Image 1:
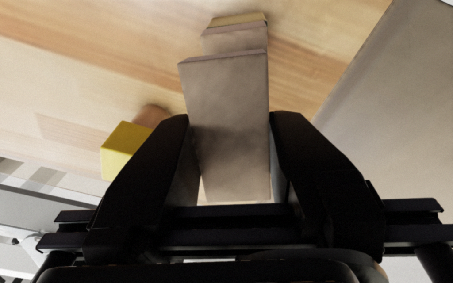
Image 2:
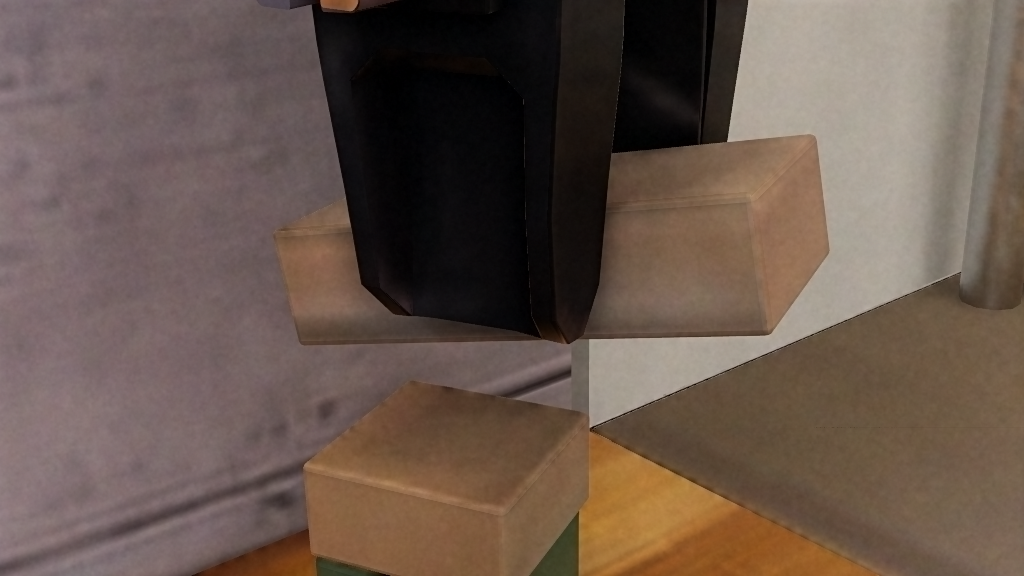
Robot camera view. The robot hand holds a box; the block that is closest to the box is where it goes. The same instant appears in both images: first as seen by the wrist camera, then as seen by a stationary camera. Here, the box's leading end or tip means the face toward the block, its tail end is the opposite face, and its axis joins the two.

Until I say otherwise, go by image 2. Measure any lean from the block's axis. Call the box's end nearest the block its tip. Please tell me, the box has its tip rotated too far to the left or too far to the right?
Too far to the right.
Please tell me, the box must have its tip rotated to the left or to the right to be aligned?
To the left.
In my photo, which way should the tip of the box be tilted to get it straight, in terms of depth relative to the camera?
Away from the camera
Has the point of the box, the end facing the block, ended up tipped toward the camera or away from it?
Toward the camera
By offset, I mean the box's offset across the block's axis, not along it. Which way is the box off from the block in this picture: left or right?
right
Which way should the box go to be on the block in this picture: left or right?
left
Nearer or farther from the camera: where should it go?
farther
